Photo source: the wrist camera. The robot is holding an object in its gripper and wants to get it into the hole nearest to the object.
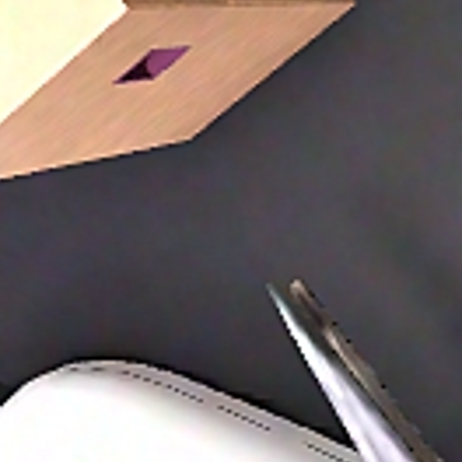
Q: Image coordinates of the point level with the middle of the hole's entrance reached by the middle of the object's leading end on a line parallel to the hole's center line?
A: [136, 69]
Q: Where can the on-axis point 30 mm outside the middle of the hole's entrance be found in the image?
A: [288, 260]
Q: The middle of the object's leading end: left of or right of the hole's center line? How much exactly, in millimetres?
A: Left, 2 mm
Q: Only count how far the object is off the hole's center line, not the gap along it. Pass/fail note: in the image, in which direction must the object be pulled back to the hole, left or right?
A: Right
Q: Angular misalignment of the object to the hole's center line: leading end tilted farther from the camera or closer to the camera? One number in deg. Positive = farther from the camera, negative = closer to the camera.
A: 12
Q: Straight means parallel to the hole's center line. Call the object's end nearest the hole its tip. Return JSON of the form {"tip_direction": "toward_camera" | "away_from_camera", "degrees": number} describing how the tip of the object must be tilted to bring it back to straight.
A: {"tip_direction": "toward_camera", "degrees": 12}
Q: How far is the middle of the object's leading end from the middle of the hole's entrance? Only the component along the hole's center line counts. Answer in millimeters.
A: 32 mm
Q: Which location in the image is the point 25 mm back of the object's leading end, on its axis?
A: [389, 439]
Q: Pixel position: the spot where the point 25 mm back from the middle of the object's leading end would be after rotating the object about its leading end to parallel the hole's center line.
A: [393, 439]
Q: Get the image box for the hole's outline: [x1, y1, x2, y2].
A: [117, 48, 187, 81]
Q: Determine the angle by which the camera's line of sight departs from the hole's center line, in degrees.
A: 76°
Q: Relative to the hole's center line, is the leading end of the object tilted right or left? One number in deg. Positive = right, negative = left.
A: 1
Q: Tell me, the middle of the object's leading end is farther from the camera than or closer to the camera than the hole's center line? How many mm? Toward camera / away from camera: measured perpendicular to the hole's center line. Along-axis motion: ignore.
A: Closer, 3 mm
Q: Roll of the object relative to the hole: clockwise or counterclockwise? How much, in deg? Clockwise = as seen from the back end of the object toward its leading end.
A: Can't tell exactly from this view: probably between 19° clockwise and 12° counterclockwise. I'd look again from closer, or from another side.
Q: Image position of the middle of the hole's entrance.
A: [153, 65]
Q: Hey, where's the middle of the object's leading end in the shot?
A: [284, 282]
